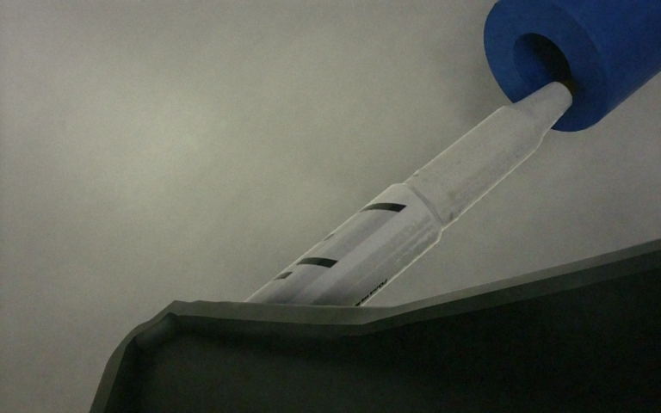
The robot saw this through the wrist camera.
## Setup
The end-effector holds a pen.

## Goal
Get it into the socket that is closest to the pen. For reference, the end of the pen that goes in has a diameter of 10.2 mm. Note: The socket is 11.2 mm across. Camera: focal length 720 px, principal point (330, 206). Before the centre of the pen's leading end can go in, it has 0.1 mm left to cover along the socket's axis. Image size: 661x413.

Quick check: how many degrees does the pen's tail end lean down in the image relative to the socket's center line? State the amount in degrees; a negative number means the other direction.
+1.6

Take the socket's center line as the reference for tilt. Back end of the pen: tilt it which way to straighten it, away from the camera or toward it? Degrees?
Toward the camera, 5.5°

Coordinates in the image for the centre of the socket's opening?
(541, 66)

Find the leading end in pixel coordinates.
(572, 84)

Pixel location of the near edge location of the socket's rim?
(560, 50)

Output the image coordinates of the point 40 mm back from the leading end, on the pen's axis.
(371, 248)

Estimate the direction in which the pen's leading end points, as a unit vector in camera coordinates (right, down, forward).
[0.76, -0.60, 0.23]

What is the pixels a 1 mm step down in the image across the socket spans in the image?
6.5

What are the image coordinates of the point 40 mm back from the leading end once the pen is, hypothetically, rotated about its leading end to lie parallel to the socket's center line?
(373, 238)

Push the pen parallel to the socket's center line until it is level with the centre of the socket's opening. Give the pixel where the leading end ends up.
(572, 84)

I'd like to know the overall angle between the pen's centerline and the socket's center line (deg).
5.7°
